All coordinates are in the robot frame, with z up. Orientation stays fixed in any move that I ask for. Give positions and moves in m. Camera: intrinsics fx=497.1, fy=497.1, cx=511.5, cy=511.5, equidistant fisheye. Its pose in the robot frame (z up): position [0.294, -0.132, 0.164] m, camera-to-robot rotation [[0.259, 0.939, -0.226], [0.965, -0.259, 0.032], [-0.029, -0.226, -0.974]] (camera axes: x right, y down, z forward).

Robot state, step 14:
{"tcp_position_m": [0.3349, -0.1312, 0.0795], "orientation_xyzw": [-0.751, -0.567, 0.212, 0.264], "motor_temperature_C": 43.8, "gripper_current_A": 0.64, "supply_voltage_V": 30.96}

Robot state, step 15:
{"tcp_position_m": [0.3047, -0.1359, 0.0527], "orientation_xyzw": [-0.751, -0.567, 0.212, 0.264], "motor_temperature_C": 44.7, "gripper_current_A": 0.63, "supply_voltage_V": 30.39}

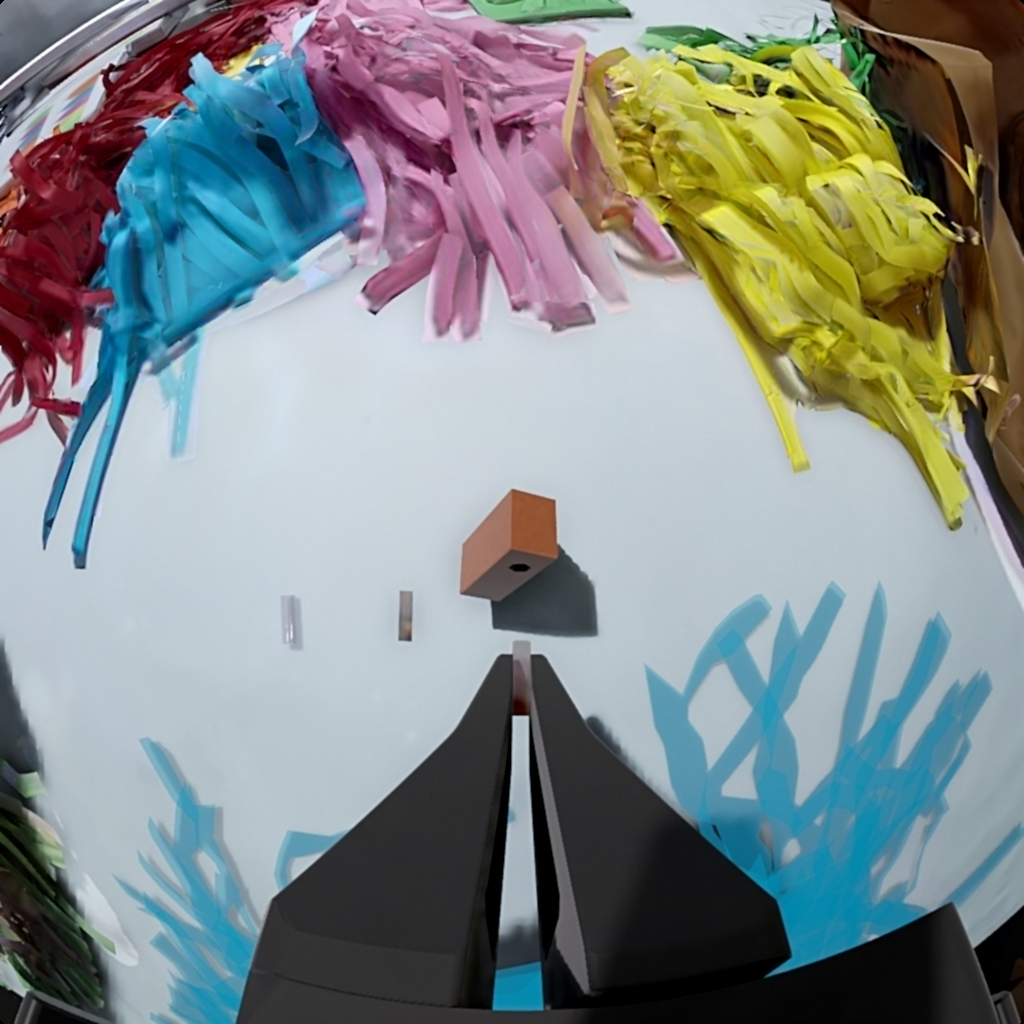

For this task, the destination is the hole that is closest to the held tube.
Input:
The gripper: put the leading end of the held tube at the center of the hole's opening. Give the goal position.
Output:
[0.2874, -0.1317, 0.0450]
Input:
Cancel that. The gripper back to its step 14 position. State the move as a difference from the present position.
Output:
[0.0302, 0.0047, 0.0268]
